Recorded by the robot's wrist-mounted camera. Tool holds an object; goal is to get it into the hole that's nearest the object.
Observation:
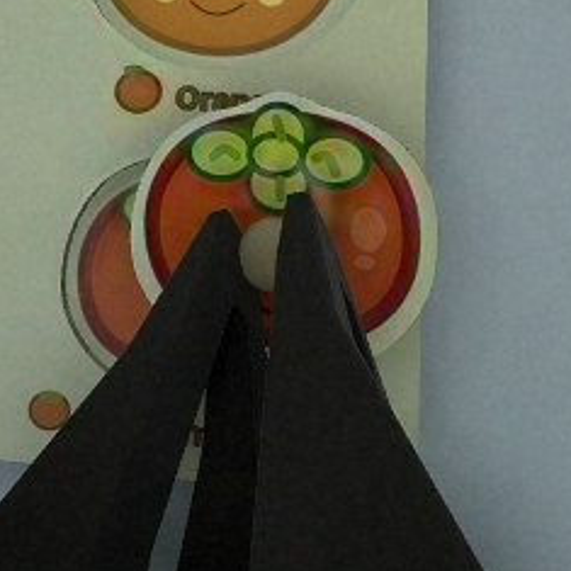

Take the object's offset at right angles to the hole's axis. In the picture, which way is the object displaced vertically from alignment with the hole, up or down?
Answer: Up
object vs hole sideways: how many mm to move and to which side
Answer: 15.4 mm, left
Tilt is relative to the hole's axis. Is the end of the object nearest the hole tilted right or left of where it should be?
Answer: right
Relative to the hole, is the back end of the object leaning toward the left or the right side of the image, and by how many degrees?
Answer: Toward the left side, 11 degrees
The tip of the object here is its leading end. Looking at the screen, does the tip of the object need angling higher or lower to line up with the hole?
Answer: Lower
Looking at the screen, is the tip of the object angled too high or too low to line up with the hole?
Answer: Too high
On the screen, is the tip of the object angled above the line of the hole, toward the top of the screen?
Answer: Yes
